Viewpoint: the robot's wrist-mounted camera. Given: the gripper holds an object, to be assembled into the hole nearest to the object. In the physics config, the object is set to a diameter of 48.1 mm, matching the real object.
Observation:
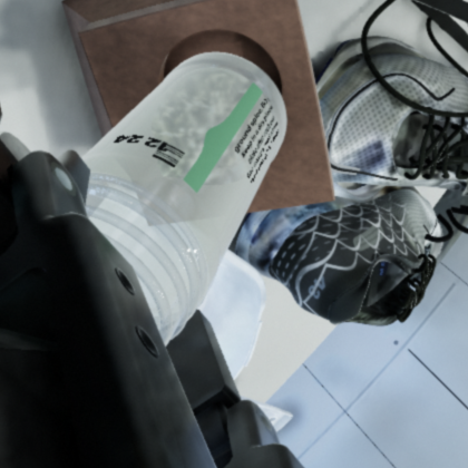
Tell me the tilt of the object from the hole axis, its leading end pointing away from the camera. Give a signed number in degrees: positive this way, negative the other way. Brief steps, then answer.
Leading end at (224, 112)
50 mm back along its center line: (170, 184)
If it were straight, that would be at (204, 182)
The difference has a component of 13.3 px away from the camera
At about 2.89 px/mm, that's 13.3 / 2.89 = 4.6 mm
Its rear end leans asin(4.6 / 50) = 5° that way, so its leading end points toward the camera
Answer: -5
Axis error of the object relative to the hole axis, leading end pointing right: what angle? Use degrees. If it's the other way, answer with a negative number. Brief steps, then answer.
Leading end at (224, 112)
50 mm back along its center line: (170, 184)
If it were straight, that would be at (204, 182)
The difference has a component of 32.2 px left
At about 3.45 px/mm, that's 32.2 / 3.45 = 9.3 mm
Its rear end leans asin(9.3 / 50) = 11° that way, so its leading end points right
Answer: 11
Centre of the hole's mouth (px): (219, 89)
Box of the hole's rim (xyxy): [158, 29, 282, 145]
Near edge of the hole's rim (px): (236, 32)
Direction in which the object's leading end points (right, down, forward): [0.39, -0.52, 0.76]
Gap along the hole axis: 18.1 mm
